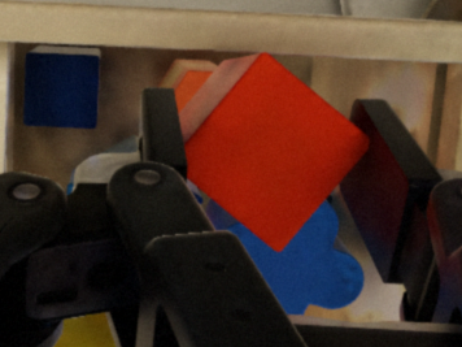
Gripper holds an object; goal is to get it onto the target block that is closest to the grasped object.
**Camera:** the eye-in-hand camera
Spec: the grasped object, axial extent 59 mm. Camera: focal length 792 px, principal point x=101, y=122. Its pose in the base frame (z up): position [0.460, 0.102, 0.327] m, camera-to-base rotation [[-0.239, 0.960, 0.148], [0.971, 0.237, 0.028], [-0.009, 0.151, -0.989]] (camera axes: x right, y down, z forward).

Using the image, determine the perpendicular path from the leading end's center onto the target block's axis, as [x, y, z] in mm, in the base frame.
[0.1, 0.3, 0.0]

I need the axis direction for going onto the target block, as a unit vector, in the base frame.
[0.00, 0.00, -1.00]

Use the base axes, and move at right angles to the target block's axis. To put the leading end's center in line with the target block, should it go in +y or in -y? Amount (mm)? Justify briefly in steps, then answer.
Move right ≈ 0.2 mm, along [-0.24, 0.97, 0.00]
Move down in the image ≈ 0.1 mm, along [0.97, 0.24, 0.00]
y: 0.2 × 0.97 + 0.1 × 0.24 = 0.2 mm
Final answer: +y, 0.2 mm

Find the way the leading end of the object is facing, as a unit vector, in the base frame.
[0.10, 0.03, -0.99]

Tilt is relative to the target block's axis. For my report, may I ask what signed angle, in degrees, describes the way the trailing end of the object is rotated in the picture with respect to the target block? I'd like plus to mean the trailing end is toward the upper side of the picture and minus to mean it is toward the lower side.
+6°

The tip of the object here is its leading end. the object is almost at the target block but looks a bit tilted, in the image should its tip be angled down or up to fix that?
its tip should be angled up.
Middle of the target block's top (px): x=206, y=107
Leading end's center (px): x=230, y=133
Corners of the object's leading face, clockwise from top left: x=224, y=57, x=306, y=125, x=236, y=209, x=154, y=141
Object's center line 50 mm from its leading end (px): x=267, y=148
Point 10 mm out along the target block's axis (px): x=210, y=111
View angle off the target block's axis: 10°
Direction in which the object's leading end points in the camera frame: [0.01, -0.05, 1.00]

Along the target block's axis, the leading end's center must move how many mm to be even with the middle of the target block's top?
Can't tell exactly from nearly end-on: probably 32 to 60 mm. A side view would settle it.
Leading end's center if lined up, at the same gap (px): x=231, y=133
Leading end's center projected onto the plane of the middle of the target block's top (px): x=206, y=106
